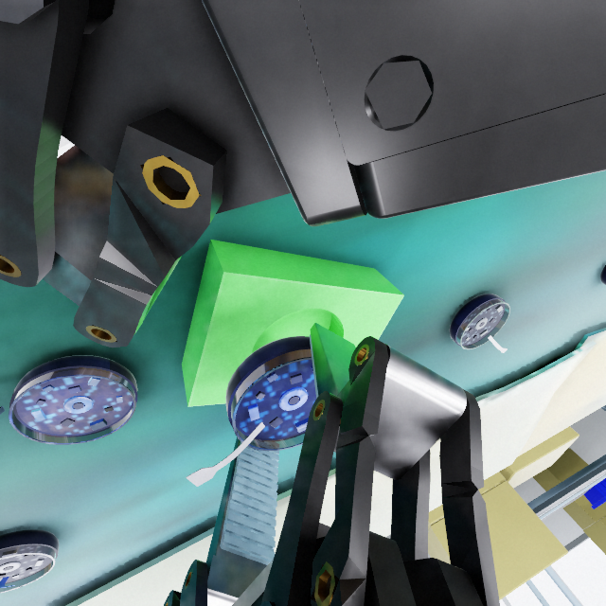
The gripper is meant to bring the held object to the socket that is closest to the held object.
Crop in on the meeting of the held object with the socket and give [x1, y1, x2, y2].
[60, 190, 410, 540]
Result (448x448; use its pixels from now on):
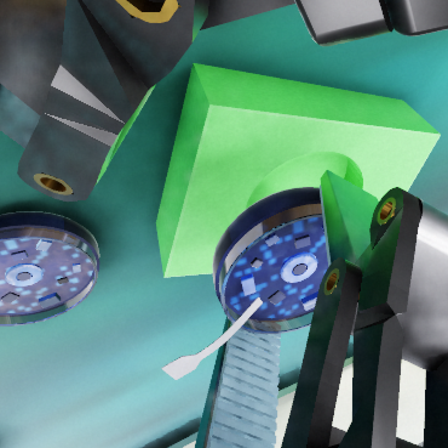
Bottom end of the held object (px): (287, 242)
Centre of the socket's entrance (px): (306, 203)
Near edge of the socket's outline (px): (287, 161)
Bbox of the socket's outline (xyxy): [244, 151, 362, 248]
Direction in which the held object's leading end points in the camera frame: [-0.35, -0.51, 0.79]
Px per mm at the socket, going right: 1.9
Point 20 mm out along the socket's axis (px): (321, 230)
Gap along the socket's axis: 33.0 mm
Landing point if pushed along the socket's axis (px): (264, 191)
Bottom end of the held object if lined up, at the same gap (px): (333, 250)

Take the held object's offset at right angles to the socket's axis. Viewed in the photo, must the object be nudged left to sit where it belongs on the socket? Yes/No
No

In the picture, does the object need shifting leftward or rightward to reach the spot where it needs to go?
It needs shifting rightward.

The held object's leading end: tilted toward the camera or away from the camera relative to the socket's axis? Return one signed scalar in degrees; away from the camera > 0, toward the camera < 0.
5.1

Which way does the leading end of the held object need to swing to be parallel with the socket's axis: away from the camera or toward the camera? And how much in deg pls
5.1° toward

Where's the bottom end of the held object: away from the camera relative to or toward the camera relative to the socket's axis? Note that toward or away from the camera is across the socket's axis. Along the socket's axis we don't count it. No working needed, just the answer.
Toward

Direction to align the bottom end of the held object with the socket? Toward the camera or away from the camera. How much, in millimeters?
22.4 mm away
